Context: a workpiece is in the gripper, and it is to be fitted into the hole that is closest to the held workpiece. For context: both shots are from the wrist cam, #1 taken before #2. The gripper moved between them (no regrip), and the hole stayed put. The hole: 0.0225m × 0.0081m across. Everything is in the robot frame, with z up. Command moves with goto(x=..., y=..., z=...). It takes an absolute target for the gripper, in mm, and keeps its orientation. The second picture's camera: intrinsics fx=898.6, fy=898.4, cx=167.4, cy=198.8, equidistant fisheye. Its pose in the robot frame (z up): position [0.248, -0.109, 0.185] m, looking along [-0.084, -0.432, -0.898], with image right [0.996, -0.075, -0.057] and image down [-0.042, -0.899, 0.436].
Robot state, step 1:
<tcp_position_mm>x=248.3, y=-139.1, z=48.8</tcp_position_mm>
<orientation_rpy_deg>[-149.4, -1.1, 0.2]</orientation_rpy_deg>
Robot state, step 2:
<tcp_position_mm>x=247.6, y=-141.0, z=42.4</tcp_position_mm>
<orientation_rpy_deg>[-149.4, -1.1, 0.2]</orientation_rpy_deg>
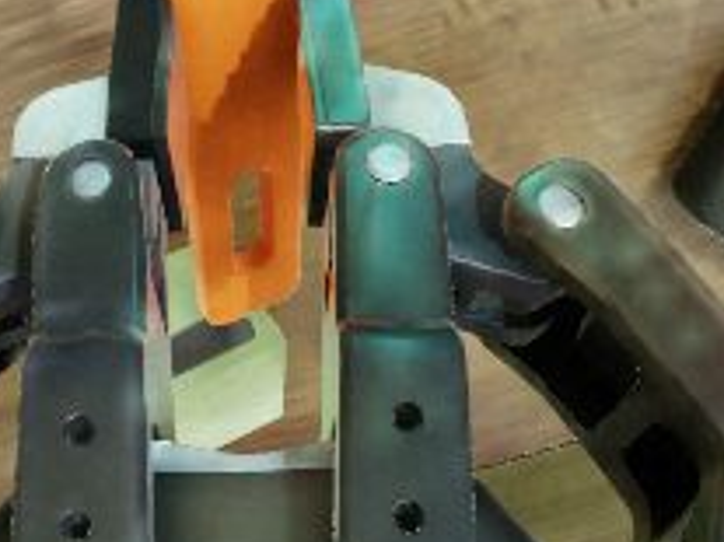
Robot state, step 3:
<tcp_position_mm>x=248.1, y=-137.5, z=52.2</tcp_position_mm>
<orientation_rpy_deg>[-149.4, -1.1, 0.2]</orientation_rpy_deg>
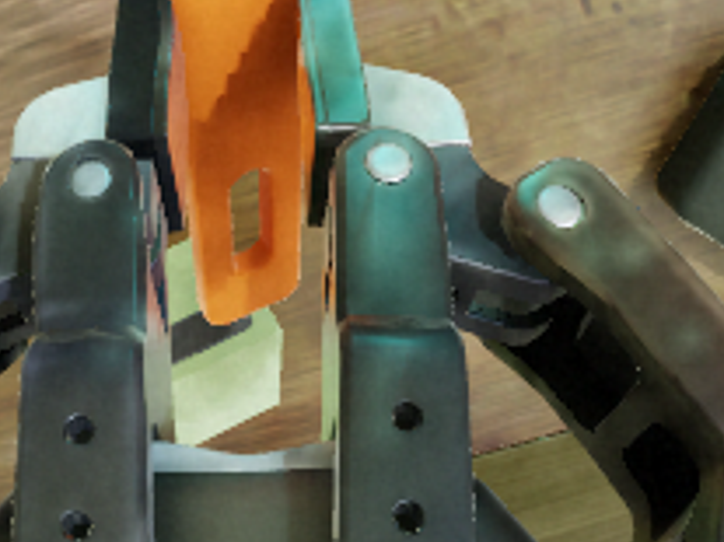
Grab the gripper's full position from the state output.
x=248.1, y=-137.5, z=52.2
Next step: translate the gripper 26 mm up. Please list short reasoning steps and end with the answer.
Now at x=248.1, y=-137.5, z=52.2
Move by x=0.0, y=0.0, z=26.0
x: 248.1 + 0.0 = 248.1
y: -137.5 + 0.0 = -137.5
z: 52.2 + 26.0 = 78.2
Final answer: goto(x=248.1, y=-137.5, z=78.2)
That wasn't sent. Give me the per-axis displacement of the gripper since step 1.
x=-0.2, y=1.6, z=3.4
